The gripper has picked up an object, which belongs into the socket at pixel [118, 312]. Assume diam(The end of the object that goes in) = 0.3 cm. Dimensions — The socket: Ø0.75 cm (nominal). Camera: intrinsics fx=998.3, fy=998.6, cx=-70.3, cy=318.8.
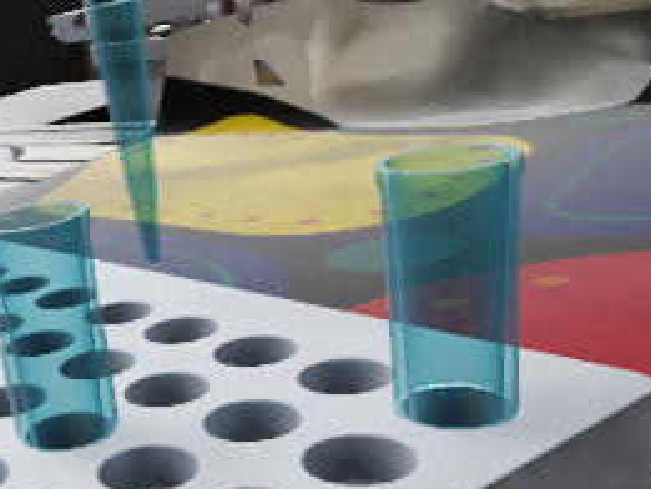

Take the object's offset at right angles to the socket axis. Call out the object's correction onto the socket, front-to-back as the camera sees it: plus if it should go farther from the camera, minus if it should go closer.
-2.8 mm
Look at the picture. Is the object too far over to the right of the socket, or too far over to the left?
right
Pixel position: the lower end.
x=154, y=263
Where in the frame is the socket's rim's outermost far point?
x=117, y=301
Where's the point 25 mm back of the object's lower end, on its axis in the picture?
x=118, y=39
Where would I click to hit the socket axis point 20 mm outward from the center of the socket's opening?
x=89, y=136
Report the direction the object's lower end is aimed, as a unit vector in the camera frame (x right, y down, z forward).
[0.22, 0.93, 0.29]
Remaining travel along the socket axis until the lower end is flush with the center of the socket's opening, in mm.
4.1 mm
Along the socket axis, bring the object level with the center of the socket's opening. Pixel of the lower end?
x=159, y=298
